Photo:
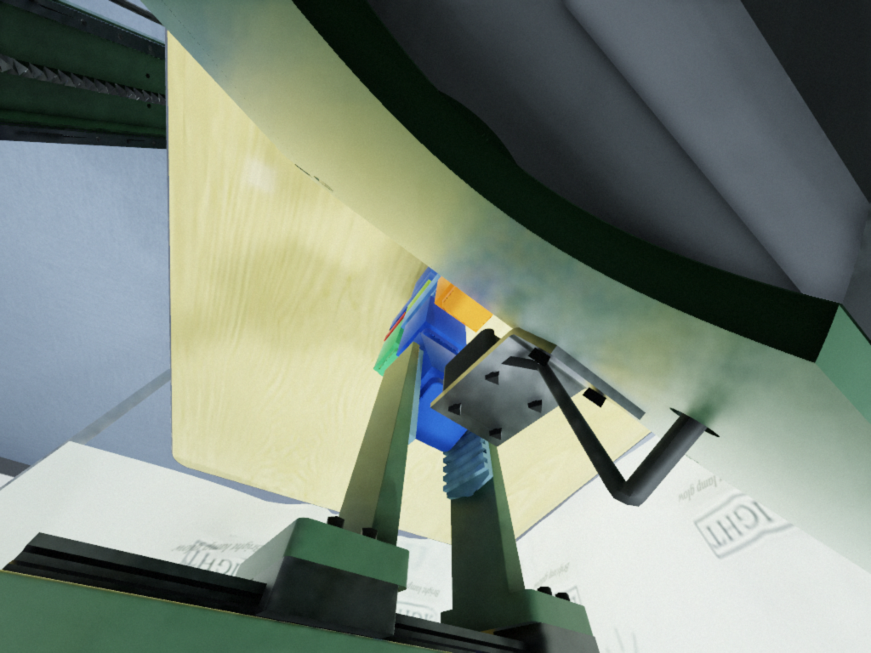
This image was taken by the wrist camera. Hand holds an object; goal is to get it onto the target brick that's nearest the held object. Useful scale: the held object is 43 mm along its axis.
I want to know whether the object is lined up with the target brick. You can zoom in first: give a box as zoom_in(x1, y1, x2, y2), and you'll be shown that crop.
zoom_in(300, 290, 510, 500)
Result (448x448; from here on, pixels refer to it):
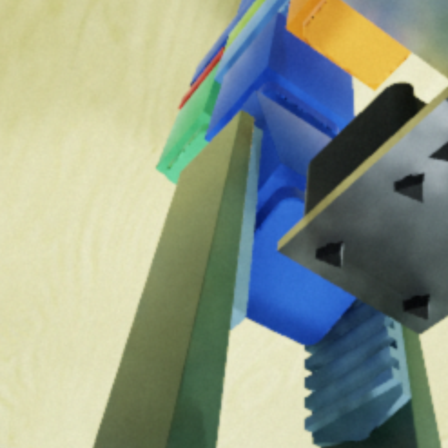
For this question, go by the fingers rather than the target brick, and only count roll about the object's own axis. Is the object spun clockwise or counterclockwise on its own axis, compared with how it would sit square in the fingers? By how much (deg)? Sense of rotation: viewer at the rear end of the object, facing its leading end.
0°
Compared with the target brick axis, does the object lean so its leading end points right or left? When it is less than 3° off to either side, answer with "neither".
left
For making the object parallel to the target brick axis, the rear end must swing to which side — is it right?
no
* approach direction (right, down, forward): [0.06, -0.49, 0.87]
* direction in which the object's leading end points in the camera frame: [-0.18, -0.34, 0.92]
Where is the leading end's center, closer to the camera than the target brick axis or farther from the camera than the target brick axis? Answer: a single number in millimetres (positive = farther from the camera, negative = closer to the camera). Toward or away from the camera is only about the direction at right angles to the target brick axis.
-3.9
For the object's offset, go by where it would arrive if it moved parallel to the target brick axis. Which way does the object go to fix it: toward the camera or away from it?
Away from the camera, 3.9 mm.
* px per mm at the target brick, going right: 3.5
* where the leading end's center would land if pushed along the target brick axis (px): [273, 131]
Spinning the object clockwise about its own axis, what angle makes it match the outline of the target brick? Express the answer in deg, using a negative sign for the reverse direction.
0
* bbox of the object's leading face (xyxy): [180, 89, 352, 241]
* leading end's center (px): [268, 169]
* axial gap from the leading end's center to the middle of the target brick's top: 17.4 mm
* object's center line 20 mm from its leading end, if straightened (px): [260, 223]
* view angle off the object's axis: 30°
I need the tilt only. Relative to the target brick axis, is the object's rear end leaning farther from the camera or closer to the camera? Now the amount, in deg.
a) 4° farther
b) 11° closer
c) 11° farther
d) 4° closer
b
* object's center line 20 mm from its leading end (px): [281, 211]
